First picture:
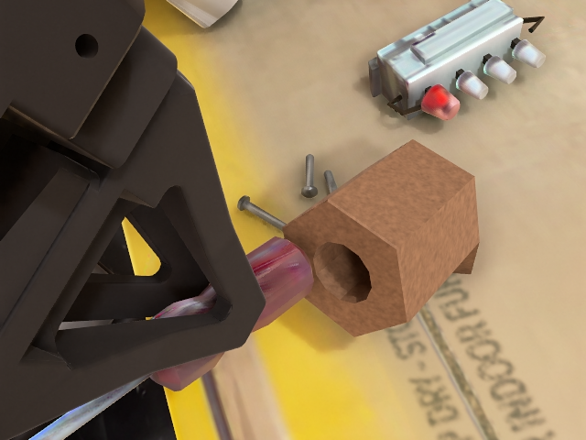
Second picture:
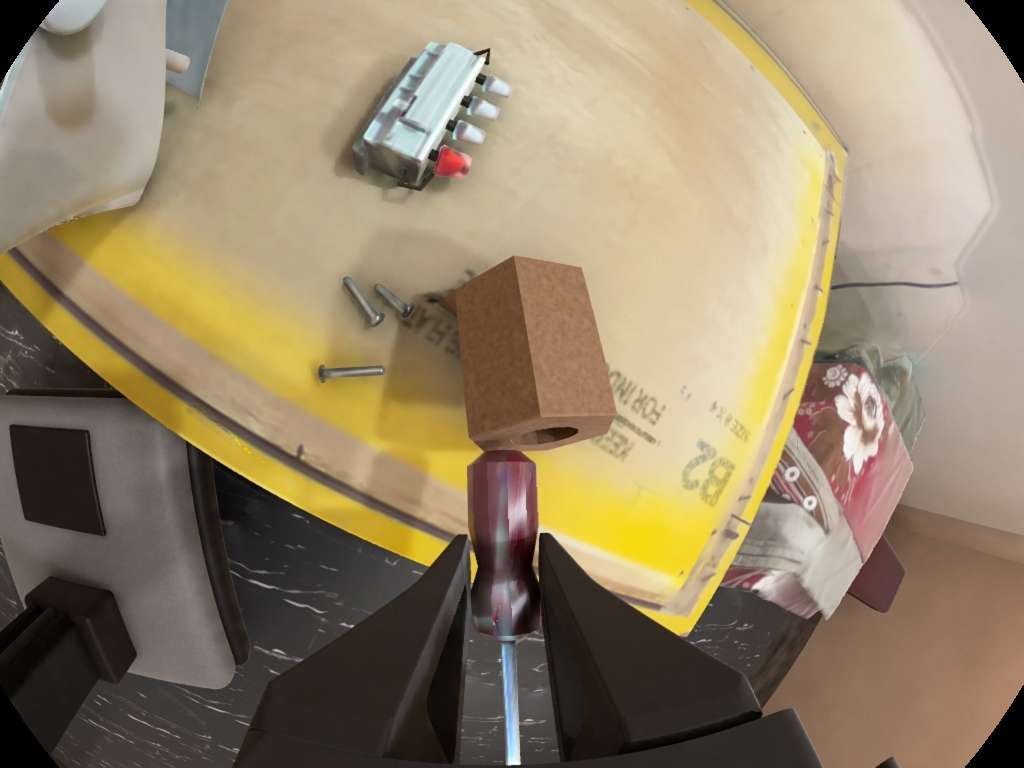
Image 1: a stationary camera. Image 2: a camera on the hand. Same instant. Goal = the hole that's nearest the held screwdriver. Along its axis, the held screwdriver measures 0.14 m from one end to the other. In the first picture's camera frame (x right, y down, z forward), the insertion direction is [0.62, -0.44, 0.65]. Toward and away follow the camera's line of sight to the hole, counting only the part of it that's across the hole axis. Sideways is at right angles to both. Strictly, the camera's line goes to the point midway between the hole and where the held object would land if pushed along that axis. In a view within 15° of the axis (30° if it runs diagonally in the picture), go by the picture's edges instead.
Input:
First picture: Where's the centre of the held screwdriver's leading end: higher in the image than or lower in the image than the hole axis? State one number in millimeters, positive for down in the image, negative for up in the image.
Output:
-11.8
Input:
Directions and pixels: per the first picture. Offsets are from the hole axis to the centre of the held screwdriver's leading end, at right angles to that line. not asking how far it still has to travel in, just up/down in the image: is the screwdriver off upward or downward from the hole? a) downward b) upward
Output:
b
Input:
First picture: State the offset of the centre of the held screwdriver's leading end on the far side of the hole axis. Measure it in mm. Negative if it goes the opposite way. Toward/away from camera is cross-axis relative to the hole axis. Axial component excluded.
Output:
7.8
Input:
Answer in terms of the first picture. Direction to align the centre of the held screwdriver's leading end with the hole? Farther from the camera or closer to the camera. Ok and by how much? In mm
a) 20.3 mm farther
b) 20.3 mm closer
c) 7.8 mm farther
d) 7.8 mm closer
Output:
d
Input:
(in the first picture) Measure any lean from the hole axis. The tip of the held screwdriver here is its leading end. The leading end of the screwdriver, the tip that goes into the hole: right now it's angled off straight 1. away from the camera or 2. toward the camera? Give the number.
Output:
2
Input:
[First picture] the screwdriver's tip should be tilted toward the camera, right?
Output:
no
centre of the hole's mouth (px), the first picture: (341, 273)
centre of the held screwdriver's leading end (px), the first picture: (297, 259)
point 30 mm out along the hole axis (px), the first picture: (278, 328)
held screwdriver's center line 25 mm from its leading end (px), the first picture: (238, 302)
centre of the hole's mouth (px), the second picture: (544, 436)
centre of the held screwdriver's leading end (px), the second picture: (501, 452)
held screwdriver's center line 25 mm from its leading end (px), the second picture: (504, 536)
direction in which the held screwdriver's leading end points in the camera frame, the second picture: [-0.03, -0.95, 0.31]
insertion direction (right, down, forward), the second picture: [-0.13, -0.93, 0.35]
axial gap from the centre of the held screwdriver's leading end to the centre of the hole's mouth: 3.7 mm
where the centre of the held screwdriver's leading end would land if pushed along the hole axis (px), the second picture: (500, 440)
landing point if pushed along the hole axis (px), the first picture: (304, 254)
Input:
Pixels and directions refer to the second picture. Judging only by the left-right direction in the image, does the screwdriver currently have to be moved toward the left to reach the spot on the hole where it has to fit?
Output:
No
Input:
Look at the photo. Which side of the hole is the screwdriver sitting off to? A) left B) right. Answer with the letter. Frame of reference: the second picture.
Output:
A
